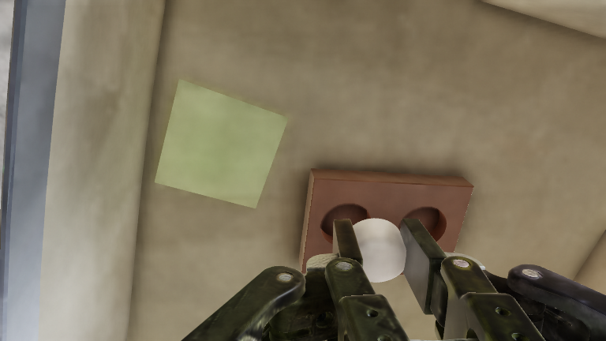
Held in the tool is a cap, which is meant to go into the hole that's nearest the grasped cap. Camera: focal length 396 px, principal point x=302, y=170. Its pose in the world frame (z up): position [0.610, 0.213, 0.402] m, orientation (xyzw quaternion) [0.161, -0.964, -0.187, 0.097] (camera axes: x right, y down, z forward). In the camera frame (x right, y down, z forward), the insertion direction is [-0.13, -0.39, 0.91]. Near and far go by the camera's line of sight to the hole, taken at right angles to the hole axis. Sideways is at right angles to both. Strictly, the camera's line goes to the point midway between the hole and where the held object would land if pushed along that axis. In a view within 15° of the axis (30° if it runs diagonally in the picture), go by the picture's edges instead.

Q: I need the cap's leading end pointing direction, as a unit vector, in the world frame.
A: [-0.10, -0.10, -0.99]
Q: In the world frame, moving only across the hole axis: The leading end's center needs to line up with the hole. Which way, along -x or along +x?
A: +x
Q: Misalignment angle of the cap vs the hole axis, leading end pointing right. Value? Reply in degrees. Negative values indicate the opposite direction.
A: 8
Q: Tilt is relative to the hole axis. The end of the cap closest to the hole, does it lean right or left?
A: It leans right.
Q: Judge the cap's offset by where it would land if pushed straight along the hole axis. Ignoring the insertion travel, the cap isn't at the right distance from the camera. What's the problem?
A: It's too close to the camera.
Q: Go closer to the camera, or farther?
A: Farther.
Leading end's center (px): x=373, y=240
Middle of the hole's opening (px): x=346, y=225
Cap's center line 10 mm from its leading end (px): x=376, y=255
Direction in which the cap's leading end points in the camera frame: [0.01, -0.45, 0.89]
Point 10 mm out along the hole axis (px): x=350, y=236
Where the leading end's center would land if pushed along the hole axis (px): x=356, y=209
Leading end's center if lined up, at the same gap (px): x=360, y=258
